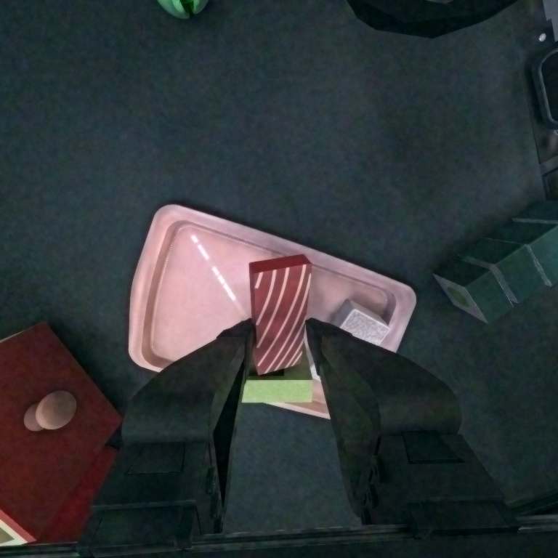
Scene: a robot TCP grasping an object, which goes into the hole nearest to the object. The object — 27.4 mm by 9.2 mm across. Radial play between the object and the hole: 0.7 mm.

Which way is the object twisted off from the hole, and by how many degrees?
Counterclockwise, 18°
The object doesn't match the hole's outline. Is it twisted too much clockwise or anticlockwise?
anticlockwise
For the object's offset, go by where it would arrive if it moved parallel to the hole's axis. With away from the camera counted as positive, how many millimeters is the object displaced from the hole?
1.7 mm
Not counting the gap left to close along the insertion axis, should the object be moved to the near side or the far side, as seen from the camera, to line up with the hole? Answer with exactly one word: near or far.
near
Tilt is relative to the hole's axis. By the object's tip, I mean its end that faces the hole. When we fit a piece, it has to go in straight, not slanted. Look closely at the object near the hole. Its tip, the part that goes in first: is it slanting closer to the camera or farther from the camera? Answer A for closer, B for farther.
B
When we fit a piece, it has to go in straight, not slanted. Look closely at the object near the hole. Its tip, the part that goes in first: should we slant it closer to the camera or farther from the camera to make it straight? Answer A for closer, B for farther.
A
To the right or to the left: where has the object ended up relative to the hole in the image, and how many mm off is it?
To the right, 10.3 mm
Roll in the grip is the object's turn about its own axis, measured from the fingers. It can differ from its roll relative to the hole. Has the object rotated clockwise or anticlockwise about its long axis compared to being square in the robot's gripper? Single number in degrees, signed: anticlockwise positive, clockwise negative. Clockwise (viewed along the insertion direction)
17
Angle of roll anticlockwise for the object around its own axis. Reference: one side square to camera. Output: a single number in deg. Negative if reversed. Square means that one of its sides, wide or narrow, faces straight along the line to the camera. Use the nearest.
21
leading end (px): (277, 363)
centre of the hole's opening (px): (260, 370)
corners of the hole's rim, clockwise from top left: (238, 364), (283, 364), (284, 376), (235, 376)
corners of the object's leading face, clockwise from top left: (254, 363), (295, 352), (300, 363), (258, 376)
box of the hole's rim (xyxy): [235, 364, 284, 376]
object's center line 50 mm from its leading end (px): (279, 301)
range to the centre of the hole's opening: 15.9 cm
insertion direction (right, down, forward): [-0.01, 0.95, 0.30]
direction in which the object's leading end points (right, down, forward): [-0.02, 0.82, 0.57]
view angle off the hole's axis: 52°
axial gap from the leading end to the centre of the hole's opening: 3.3 mm
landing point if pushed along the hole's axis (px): (277, 368)
